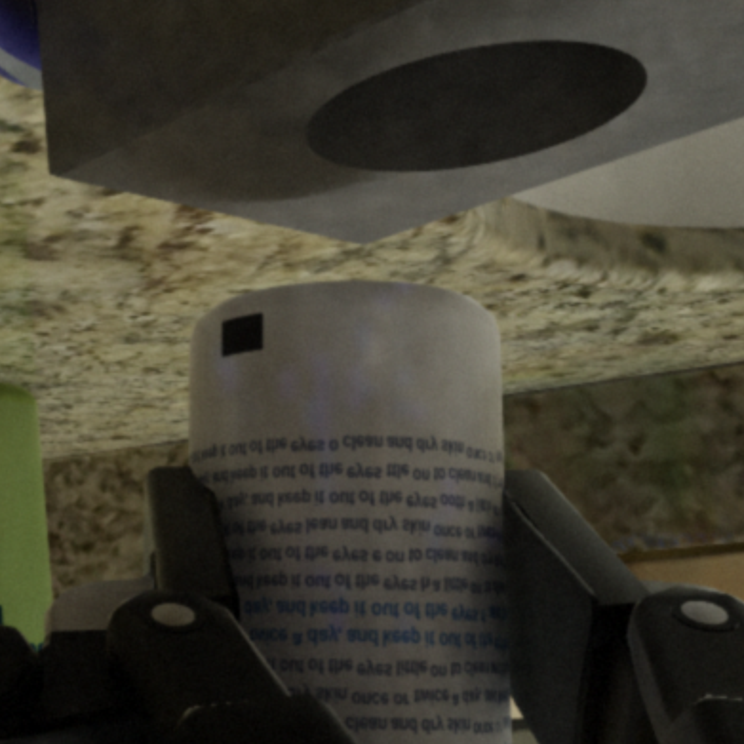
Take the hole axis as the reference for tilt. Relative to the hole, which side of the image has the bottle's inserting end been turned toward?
Right

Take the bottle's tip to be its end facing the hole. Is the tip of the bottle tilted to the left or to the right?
The tip is tilted to the right.

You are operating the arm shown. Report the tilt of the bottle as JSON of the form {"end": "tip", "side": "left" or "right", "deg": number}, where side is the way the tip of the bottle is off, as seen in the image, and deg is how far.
{"end": "tip", "side": "right", "deg": 5}

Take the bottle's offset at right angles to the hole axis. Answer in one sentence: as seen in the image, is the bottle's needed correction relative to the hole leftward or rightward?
Its needed correction is rightward.

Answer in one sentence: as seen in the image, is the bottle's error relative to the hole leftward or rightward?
Its error is leftward.

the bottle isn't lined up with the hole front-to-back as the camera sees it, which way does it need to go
forward, toward the camera

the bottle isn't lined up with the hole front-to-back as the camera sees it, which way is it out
back, away from the camera
